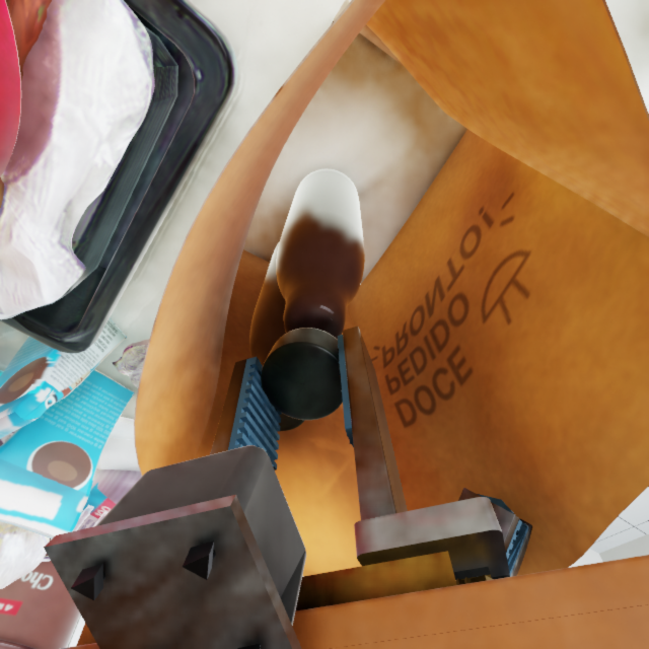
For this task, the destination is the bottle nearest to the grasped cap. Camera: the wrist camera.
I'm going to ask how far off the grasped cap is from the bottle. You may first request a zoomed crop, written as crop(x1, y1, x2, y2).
crop(250, 260, 410, 420)
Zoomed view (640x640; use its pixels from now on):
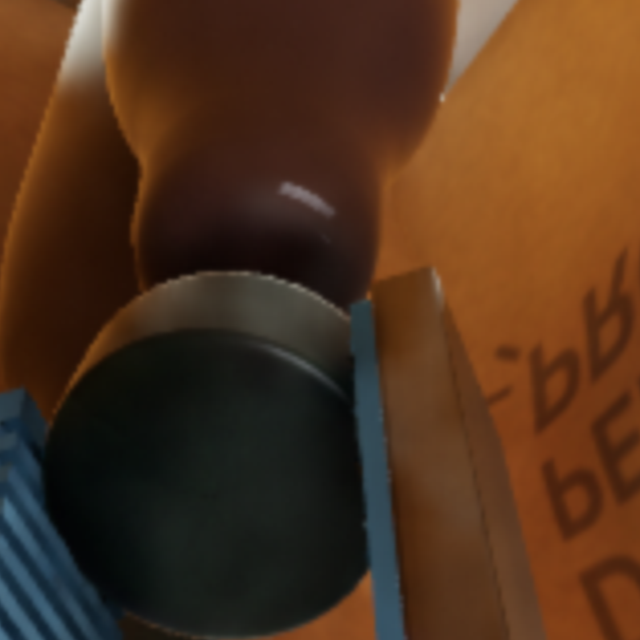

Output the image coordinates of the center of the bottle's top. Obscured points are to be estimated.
[252, 285]

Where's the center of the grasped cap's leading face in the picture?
[237, 419]

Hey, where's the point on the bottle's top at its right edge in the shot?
[354, 295]

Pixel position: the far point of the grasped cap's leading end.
[220, 557]

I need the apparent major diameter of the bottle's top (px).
202

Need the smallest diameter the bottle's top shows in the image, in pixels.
161

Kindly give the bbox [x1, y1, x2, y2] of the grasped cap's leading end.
[77, 268, 400, 559]

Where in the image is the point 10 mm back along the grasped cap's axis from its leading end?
[221, 469]

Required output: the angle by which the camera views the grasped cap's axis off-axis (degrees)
28

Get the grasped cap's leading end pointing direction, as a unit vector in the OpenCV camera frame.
[0.11, -0.36, 0.93]

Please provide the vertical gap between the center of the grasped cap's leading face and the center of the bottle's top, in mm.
17.8

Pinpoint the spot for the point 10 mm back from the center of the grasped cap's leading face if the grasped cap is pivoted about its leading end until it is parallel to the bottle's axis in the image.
[230, 490]

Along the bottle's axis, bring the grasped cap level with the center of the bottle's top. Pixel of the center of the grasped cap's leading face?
[248, 309]

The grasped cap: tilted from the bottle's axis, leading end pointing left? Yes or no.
no

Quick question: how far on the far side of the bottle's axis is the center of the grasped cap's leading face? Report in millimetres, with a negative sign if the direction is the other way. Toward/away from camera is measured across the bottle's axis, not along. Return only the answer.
3.2

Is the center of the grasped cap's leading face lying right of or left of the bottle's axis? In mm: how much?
0.2 mm left

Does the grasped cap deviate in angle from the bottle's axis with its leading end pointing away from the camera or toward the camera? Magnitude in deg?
13 deg away
